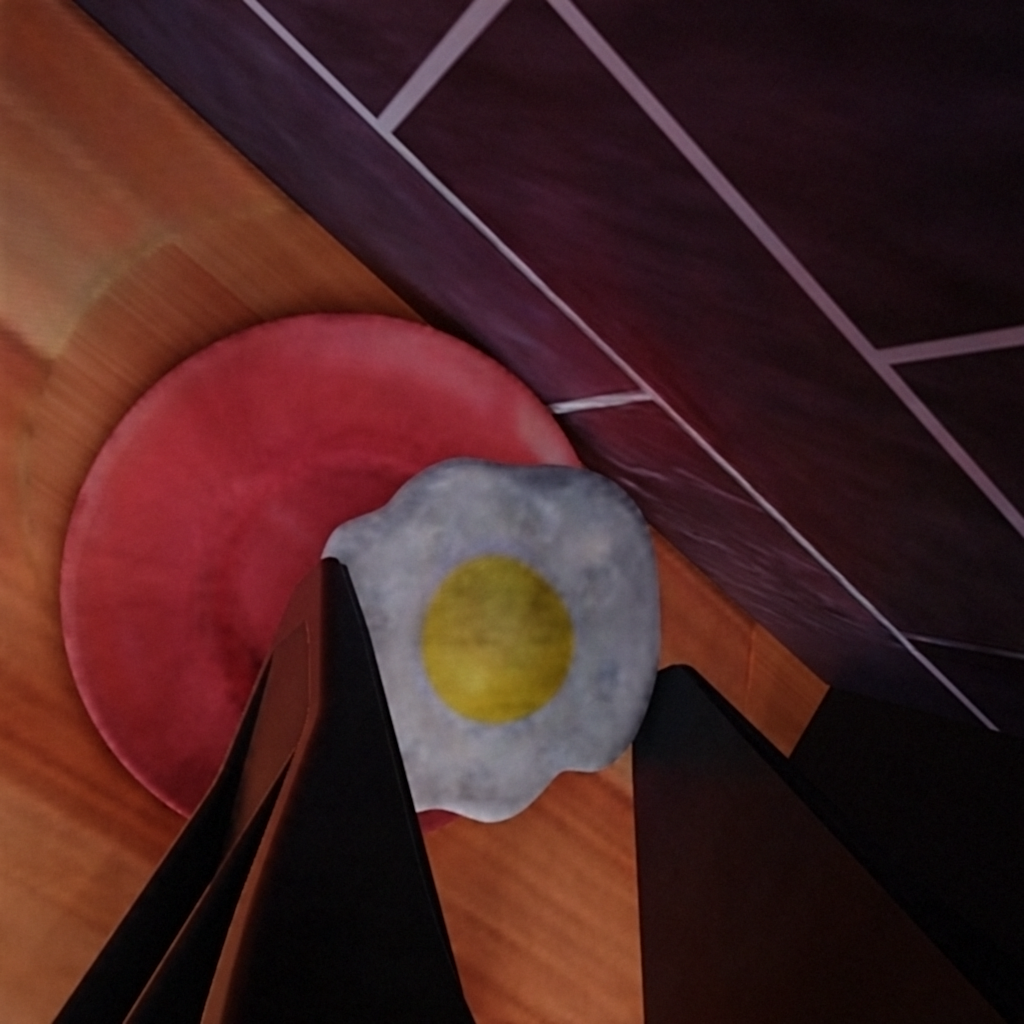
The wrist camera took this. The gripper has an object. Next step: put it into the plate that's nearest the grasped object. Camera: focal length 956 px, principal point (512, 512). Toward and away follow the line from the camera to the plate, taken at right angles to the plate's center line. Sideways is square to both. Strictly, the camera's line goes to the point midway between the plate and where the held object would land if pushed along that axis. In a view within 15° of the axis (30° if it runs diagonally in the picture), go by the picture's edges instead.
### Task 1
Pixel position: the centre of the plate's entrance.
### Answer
(369, 589)
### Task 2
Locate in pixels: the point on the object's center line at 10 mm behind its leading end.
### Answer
(512, 646)
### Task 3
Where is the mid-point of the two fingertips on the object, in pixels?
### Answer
(502, 625)
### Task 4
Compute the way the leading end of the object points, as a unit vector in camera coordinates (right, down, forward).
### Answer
[-0.41, -0.05, 0.91]
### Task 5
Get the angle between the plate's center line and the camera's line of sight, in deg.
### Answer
17
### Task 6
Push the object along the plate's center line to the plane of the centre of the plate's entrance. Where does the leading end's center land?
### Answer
(410, 606)
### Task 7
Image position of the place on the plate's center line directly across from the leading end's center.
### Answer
(435, 613)
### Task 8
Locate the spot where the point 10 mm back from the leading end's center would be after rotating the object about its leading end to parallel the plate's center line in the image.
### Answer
(512, 644)
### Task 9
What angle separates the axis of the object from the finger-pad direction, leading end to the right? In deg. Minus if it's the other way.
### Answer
0
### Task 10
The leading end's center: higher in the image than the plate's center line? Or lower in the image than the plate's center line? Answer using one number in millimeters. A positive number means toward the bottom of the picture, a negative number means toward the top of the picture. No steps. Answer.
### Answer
0.4
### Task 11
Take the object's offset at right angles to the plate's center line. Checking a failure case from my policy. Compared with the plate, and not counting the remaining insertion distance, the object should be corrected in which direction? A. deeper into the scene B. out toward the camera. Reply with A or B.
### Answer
B
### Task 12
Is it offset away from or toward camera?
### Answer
Away
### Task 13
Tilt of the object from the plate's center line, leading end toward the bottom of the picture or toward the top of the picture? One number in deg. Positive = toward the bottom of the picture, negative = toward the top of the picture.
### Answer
-1
